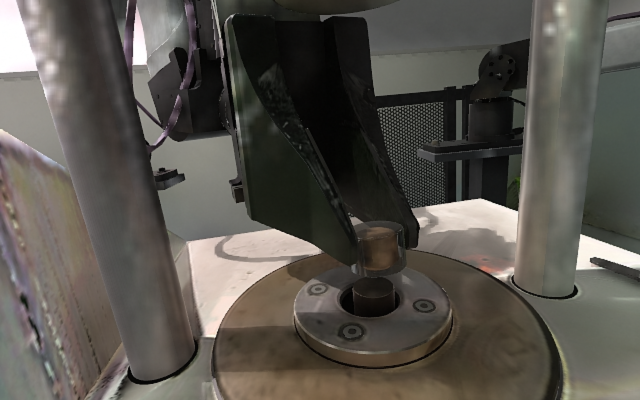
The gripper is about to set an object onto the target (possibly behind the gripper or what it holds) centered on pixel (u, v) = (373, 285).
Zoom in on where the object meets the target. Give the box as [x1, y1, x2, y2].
[330, 230, 450, 350]
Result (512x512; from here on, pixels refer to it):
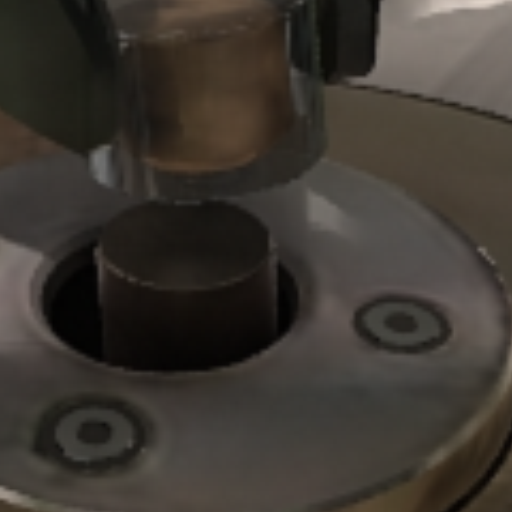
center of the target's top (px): [183, 237]
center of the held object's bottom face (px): [203, 151]
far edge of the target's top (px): [181, 193]
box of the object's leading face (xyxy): [82, 105, 328, 205]
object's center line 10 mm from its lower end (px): [192, 57]
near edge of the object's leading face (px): [207, 204]
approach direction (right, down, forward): [0.10, 0.96, 0.26]
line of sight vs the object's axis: 67 degrees
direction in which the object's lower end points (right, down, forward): [0.14, 0.97, 0.18]
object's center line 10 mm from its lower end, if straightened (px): [198, 60]
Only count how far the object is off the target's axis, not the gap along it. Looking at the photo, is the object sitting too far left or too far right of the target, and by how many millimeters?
Too far right, 2.5 mm
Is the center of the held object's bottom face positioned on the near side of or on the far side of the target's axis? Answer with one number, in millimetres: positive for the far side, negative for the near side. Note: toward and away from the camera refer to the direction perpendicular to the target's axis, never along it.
-1.0
